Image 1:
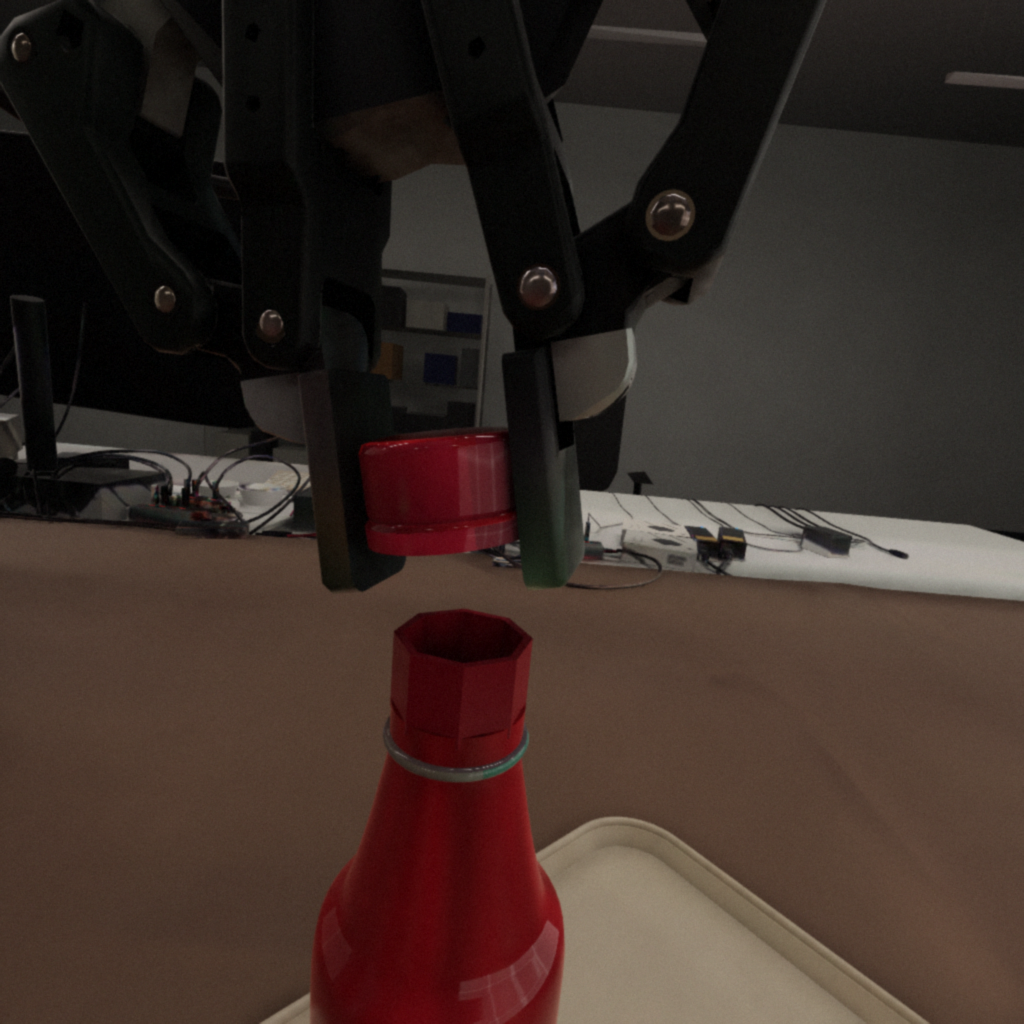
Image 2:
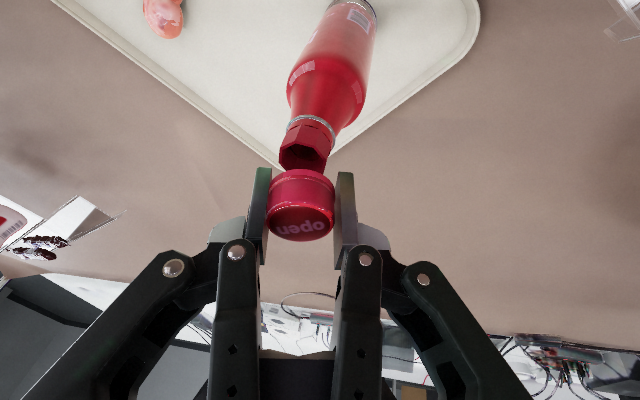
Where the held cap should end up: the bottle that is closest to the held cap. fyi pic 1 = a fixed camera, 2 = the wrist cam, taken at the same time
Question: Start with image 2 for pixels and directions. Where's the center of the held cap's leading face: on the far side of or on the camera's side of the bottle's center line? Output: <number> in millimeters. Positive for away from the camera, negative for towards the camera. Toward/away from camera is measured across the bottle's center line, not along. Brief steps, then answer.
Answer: Image 2: leading end at [301, 193], bottle at [302, 161]
Image 1: leading end at [453, 534], bottle at [464, 634]
Let g be the gap along the axis, d the offset away from image 2's camera, and s the offset to the right in image 2
s ≈ 4.4 mm
In image 2 it looks 12.9 mm out along the axis: 0.69 g + 0.72 d - 0.02 s = 12.9
In image 1 it looks 16.9 mm out along the axis: 0.91 g + 0.37 d + 0.18 s = 16.9
Solving: g = 17.0 mm, d = 1.8 mm
Answer: 1.8

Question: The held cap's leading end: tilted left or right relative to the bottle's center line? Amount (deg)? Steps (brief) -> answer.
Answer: Leading end at [301, 193]
10 mm back along its center line: [300, 211]
If it were straight, that would be at [296, 210]
The difference has a component of 4.3 px right
At about 2.4 px/mm, that's 4.3 / 2.4 = 1.8 mm
Its rear end leans asin(1.8 / 10) = 10° that way, so its leading end points left
Answer: Left, 10 degrees

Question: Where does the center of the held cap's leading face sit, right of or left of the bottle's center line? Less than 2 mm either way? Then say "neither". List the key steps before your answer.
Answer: Leading end at [301, 193], bottle at [302, 161]
Gap along the axis ≈ 17.0 mm
Pushed straight on, it lands at [310, 167]
Its miss has a component of 9.4 px right
Scale that way ≈ 2.12 px/mm
Offset = 9.4 / 2.12 = 4.4 mm
Answer: Right

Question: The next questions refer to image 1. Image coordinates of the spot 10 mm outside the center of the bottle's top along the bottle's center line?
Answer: [468, 580]

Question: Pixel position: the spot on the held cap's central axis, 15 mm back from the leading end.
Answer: [444, 448]

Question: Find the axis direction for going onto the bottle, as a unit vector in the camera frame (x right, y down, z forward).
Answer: [-0.09, 0.97, 0.21]

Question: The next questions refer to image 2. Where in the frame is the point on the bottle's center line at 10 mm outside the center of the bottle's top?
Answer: [296, 176]

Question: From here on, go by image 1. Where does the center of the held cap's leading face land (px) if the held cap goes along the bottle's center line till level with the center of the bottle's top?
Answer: [446, 625]

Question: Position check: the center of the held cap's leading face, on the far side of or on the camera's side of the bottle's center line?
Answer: Far side

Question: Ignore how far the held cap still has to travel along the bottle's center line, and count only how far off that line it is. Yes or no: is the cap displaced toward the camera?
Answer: No
